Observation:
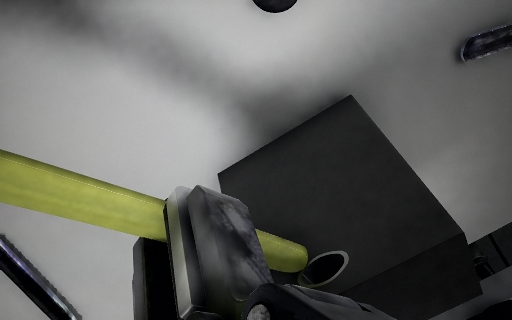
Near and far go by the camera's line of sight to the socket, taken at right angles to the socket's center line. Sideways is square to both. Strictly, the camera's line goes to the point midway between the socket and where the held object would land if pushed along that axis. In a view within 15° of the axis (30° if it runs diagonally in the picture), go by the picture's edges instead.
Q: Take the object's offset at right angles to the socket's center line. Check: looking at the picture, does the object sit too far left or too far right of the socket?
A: Too far left
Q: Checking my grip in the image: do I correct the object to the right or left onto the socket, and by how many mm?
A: Right, 3.8 mm
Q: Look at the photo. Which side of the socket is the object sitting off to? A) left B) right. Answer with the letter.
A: A
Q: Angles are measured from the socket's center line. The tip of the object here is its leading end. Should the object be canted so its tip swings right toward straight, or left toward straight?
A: Left
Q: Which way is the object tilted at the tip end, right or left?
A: Right
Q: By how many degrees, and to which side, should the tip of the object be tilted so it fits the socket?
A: 22° to the left
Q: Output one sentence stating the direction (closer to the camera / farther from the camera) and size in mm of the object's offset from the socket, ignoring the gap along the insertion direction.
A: The object is 7.1 mm farther from the camera.
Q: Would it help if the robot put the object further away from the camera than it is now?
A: No
